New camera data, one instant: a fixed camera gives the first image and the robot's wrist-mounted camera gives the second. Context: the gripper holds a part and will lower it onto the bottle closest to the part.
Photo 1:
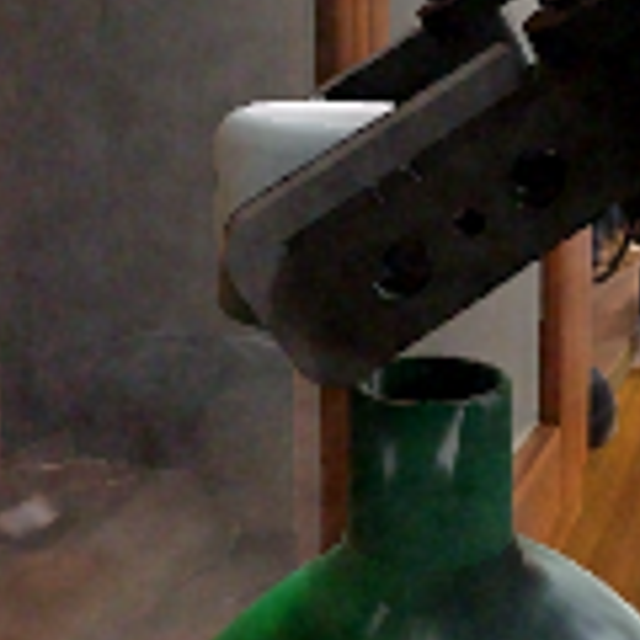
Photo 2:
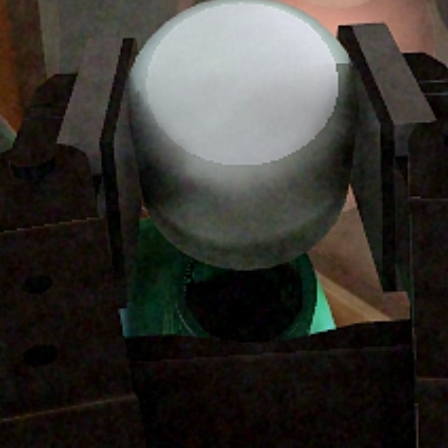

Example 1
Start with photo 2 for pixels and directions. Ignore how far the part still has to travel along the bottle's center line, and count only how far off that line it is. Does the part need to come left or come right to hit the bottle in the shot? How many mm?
Right, 2.6 mm
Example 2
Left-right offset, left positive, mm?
2.6 mm
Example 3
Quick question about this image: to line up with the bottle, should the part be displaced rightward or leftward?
It should be displaced rightward.
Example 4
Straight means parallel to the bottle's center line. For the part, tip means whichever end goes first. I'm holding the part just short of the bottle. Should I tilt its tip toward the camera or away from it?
Toward the camera.
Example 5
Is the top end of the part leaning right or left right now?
Left
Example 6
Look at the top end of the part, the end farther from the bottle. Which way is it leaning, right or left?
Left
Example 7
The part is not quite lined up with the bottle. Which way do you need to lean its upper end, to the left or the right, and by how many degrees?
To the right, 5°
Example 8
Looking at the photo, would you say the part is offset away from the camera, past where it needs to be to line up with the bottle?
Yes
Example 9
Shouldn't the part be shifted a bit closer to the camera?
Yes
